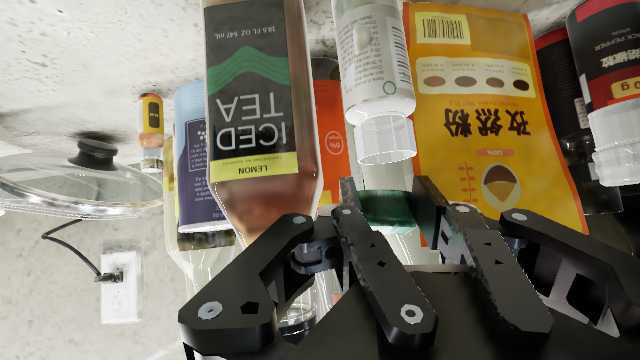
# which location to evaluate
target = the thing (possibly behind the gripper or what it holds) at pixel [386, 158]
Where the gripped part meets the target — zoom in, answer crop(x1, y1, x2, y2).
crop(300, 140, 460, 300)
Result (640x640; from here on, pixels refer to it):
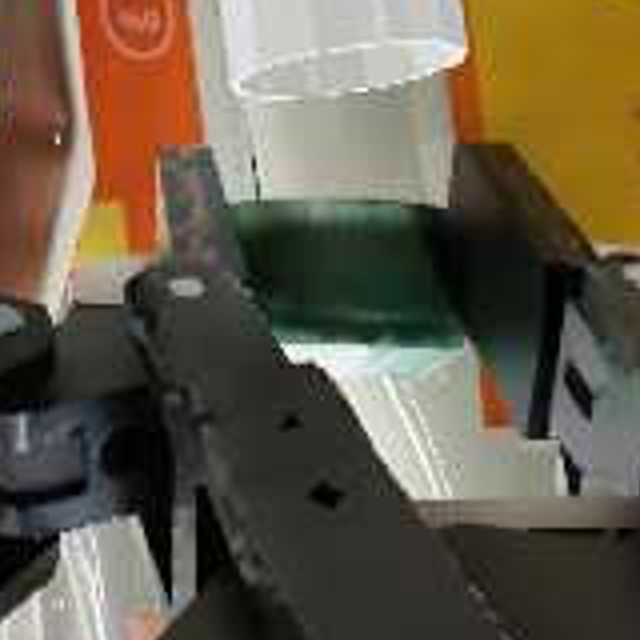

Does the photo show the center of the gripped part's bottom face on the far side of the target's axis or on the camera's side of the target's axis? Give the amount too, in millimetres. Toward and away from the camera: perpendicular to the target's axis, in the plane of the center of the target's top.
Hard to tell from this view: probably between 4 mm to the camera's side and 9 mm to the far side. I'd look again from closer, or from another side.

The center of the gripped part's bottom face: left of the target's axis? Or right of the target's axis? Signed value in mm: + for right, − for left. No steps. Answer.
-7

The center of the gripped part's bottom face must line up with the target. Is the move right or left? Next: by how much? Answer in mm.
right, 7 mm

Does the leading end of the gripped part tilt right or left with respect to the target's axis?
right

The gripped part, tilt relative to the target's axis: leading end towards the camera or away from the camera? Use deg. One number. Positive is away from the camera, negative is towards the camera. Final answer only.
1

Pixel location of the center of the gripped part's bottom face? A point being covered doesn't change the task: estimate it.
(314, 213)

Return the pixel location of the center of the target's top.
(345, 72)

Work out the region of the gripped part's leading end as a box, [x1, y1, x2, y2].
[177, 196, 457, 227]

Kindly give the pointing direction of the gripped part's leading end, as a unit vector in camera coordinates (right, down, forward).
[0.01, -0.99, 0.15]

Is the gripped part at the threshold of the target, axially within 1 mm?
no

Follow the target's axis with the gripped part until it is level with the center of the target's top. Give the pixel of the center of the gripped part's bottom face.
(296, 82)
